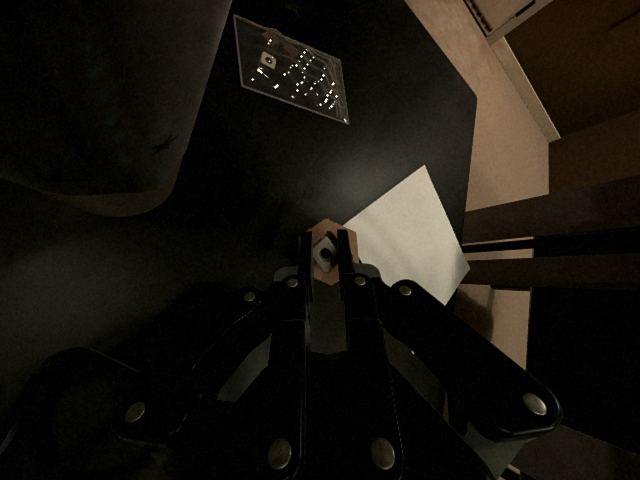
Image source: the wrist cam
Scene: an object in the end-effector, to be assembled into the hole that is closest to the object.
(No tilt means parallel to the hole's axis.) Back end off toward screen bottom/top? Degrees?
Toward screen bottom, 4.8°
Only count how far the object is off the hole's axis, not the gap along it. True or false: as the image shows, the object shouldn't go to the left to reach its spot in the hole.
True
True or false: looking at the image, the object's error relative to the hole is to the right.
False
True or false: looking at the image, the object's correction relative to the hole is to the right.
True
